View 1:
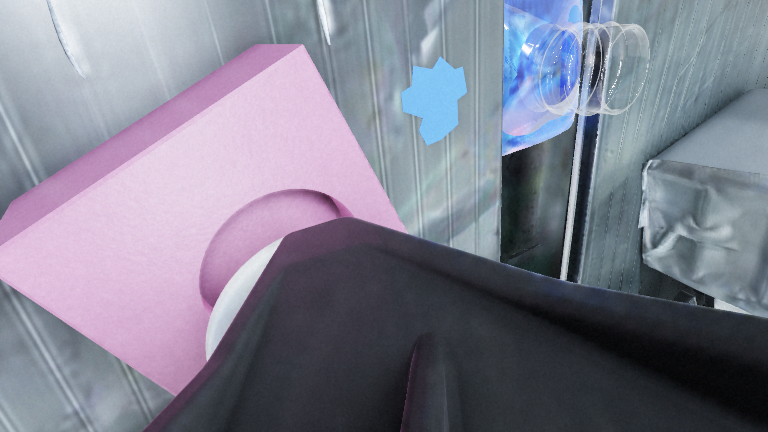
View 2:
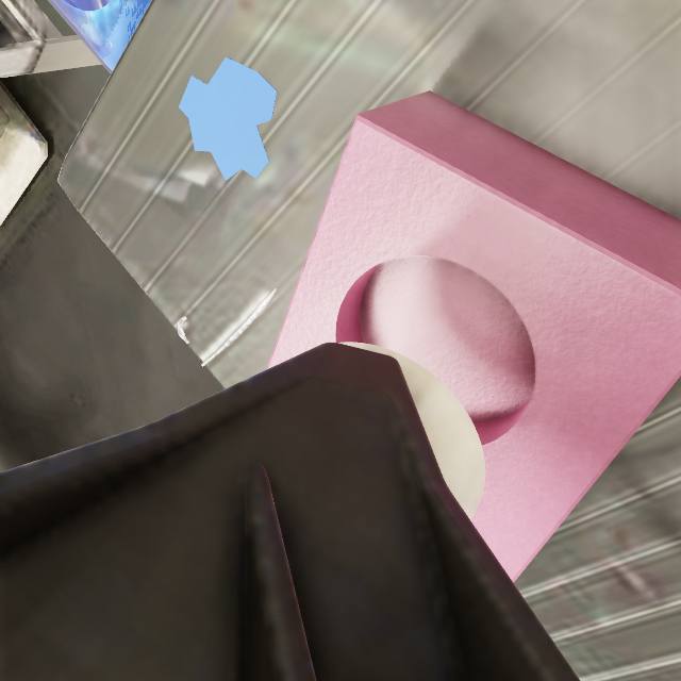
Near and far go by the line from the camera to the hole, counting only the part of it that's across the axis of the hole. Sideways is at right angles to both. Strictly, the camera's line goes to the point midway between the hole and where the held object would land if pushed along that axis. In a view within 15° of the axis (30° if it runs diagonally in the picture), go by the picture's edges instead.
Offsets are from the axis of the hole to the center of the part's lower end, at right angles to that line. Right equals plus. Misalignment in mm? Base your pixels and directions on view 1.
-2.5 mm

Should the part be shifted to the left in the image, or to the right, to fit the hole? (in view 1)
It should be shifted to the right.

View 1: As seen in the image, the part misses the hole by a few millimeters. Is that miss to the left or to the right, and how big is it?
To the left, 2.5 mm

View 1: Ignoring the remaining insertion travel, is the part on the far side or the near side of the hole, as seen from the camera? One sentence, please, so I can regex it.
It is on the near side.
